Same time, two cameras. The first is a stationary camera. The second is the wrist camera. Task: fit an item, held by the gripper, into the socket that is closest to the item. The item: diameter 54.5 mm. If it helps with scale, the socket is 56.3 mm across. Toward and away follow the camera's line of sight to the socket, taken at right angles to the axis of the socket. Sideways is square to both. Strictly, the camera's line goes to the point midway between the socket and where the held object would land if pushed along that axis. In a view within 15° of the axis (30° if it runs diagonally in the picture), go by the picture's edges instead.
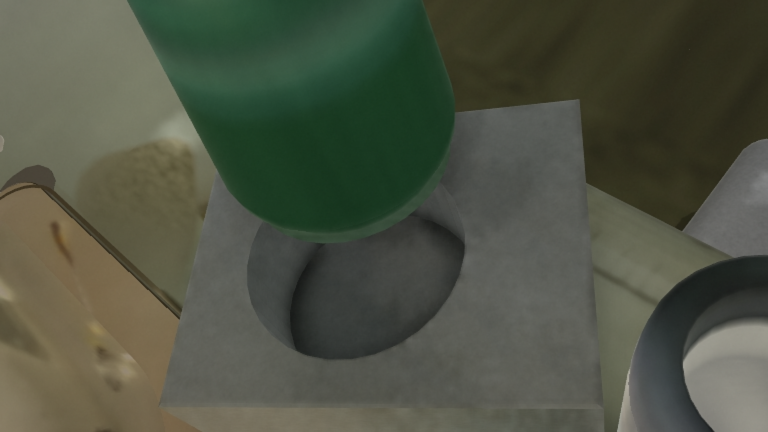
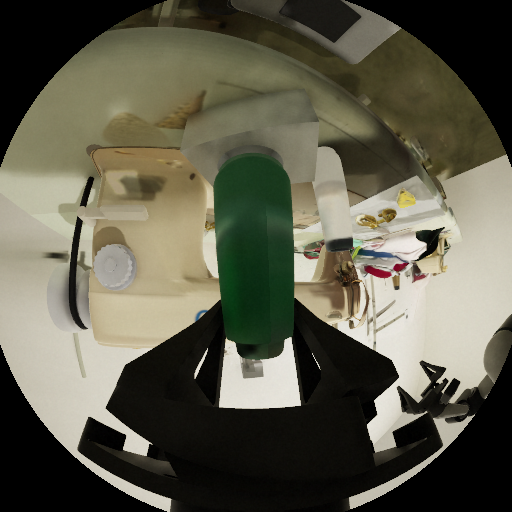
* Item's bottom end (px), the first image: (347, 156)
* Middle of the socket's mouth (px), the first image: (352, 250)
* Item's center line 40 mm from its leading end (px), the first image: (288, 21)
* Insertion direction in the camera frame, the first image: [0.26, 0.51, 0.82]
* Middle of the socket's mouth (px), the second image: (250, 167)
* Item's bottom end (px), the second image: (251, 175)
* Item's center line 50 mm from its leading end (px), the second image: (254, 238)
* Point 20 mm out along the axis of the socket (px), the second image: (251, 186)
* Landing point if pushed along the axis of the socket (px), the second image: (250, 156)
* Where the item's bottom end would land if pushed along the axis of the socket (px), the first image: (371, 201)

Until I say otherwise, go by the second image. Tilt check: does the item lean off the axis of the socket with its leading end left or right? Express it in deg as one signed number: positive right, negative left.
0

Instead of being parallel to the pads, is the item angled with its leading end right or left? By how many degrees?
Left, 1°

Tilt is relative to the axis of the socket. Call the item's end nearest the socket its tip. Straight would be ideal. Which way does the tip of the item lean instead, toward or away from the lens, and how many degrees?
Away from the lens, 5°

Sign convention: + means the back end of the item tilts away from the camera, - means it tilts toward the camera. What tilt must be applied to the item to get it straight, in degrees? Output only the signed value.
+5

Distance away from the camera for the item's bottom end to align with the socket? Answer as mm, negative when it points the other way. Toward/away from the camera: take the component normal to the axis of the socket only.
15
